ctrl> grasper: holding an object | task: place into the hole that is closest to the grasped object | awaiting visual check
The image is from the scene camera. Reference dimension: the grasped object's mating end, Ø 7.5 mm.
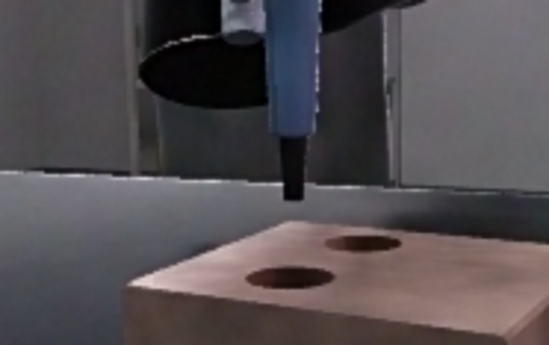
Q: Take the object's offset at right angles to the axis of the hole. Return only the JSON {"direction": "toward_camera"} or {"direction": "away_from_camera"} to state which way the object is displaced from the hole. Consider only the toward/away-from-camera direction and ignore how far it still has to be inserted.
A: {"direction": "toward_camera"}
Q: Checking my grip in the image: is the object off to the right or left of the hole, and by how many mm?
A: Right, 0.7 mm
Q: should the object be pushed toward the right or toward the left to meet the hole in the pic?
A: toward the left
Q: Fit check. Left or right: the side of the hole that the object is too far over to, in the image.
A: Right
